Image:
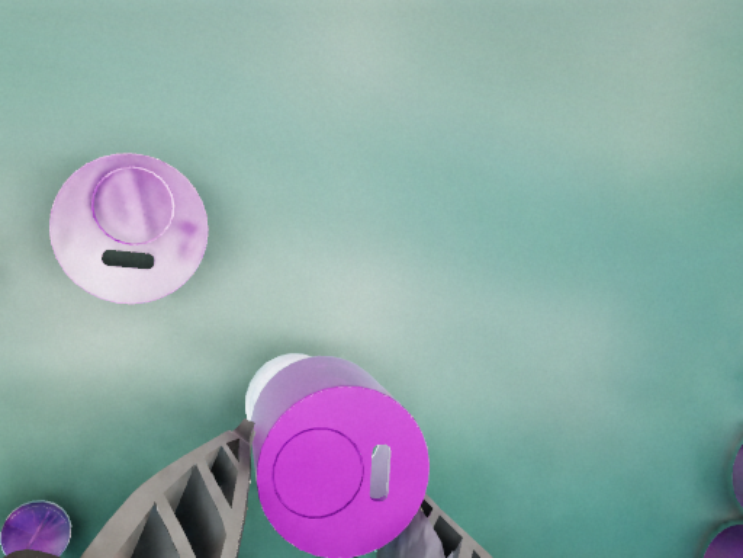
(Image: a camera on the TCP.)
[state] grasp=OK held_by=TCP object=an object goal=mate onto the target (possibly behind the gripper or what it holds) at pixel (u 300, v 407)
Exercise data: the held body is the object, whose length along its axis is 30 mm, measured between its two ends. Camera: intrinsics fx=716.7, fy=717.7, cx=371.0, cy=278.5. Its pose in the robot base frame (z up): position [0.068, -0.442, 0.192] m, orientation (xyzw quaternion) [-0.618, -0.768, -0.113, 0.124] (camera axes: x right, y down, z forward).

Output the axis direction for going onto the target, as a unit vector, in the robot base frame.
[0.00, 0.00, -1.00]
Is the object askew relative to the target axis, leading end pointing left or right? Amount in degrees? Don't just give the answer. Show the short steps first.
Leading end at (320, 424)
30 mm back along its center line: (345, 473)
If it were straight, that would be at (370, 465)
The difference has a component of 25.3 px left
At about 6.1 px/mm, that's 25.3 / 6.1 = 4.1 mm
Its tail end leans asin(4.1 / 30) = 8° that way, so its leading end points right
Final answer: 8 degrees right
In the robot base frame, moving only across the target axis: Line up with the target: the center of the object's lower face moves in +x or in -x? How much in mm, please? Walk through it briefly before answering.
Move right ≈ 1.5 mm, along [-0.22, 0.98, 0.00]
Move down in the image ≈ 1.1 mm, along [0.98, 0.22, 0.00]
x: 1.5 × -0.22 + 1.1 × 0.98 = 0.7 mm
Final answer: 0.7 mm +x
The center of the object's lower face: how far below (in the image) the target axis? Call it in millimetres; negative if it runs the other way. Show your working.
Leading end at (320, 424), target at (300, 407)
Gap along the axis ≈ 23.0 mm
Pushed straight on, it lands at (294, 403)
Its miss has a component of 4.8 px up in the image
Scale that way ≈ 4.38 px/mm
Offset = 4.8 / 4.38 = 1.1 mm
Final answer: -1.1
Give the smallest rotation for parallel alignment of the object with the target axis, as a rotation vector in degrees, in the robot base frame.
[-7, -4, 0]
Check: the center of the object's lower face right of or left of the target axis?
left
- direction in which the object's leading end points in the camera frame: [-0.20, -0.05, 0.98]
